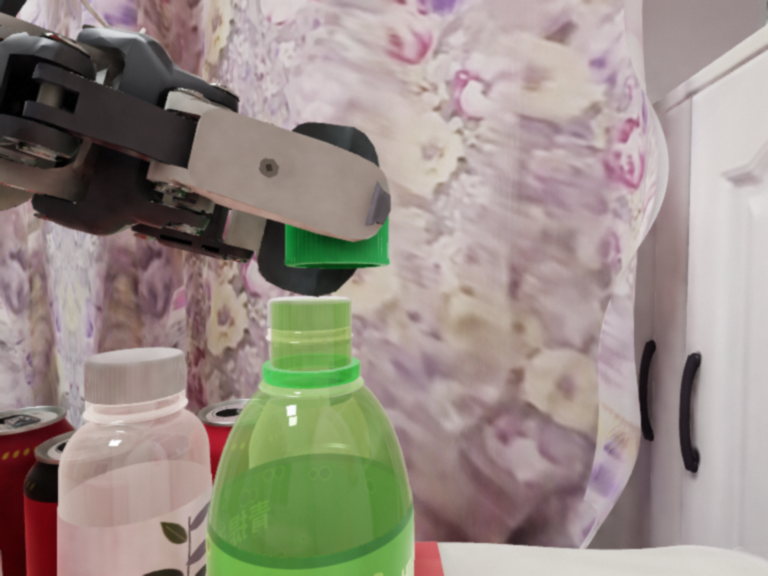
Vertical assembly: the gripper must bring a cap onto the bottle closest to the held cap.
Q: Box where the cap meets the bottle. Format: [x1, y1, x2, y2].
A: [240, 130, 540, 430]
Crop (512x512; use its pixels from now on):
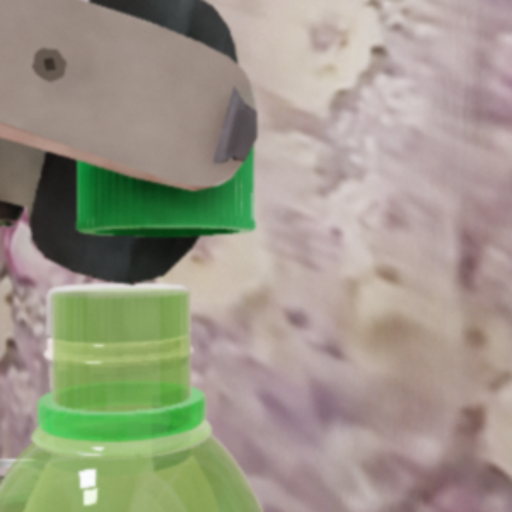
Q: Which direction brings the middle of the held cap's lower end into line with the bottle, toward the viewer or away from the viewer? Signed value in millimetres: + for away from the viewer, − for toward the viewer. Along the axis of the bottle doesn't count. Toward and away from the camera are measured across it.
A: +6.4
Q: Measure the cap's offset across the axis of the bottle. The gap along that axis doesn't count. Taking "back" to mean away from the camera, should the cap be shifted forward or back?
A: back
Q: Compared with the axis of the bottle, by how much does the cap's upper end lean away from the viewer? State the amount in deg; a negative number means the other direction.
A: +2.9
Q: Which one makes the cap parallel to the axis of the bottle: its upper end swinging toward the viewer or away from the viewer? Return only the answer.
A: Toward
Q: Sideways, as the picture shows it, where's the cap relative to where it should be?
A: Too far right
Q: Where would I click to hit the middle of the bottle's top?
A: (123, 396)
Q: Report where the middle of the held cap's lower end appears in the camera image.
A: (167, 231)
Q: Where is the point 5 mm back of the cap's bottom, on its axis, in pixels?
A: (167, 203)
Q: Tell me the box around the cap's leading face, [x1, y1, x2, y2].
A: [76, 226, 255, 236]
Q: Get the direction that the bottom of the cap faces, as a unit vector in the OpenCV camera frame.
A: [0.01, 1.00, -0.01]
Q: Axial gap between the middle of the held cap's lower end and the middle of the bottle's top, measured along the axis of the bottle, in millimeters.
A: 30.4 mm
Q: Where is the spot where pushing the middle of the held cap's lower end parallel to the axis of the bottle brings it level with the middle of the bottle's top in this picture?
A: (168, 401)
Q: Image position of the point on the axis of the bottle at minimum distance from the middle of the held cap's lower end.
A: (121, 232)
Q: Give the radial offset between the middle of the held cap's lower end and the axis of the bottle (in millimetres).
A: 10.4 mm
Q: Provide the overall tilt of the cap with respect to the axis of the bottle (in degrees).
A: 2.9°
